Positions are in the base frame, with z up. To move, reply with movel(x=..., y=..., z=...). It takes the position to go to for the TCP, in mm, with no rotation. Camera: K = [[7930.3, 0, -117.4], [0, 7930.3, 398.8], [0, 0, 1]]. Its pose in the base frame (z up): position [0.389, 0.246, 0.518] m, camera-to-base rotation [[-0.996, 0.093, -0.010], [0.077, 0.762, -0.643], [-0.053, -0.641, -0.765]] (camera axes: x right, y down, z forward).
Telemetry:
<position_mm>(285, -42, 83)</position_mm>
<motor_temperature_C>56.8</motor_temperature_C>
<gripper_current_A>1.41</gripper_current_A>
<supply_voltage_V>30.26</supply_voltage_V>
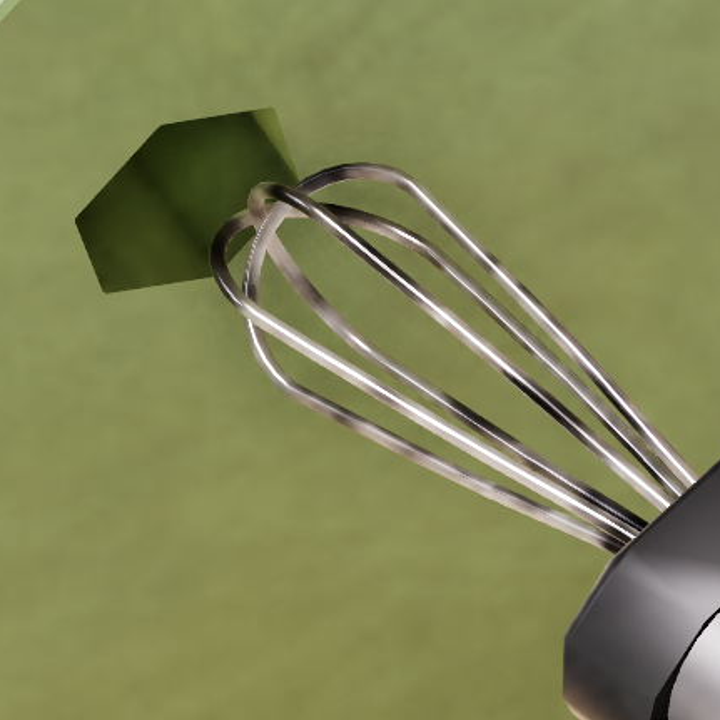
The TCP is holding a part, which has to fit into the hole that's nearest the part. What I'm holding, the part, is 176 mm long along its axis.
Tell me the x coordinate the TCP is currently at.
285
